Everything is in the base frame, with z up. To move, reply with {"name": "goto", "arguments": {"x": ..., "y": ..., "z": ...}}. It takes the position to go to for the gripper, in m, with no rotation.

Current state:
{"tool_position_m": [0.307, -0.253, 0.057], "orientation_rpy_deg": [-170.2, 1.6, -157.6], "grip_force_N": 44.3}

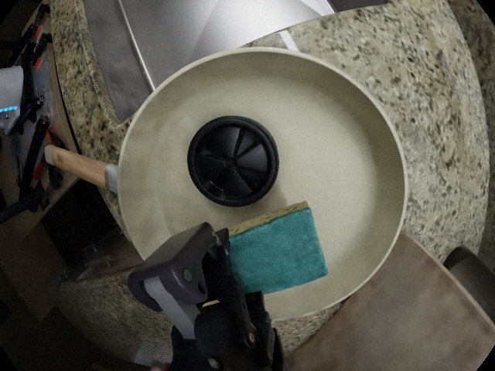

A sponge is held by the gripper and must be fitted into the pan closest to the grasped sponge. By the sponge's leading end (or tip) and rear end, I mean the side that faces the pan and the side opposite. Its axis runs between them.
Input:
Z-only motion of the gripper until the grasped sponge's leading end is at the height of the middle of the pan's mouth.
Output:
{"name": "goto", "arguments": {"x": 0.307, "y": -0.253, "z": 0.055}}
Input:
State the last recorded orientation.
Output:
[-170.2, 1.6, -157.6]
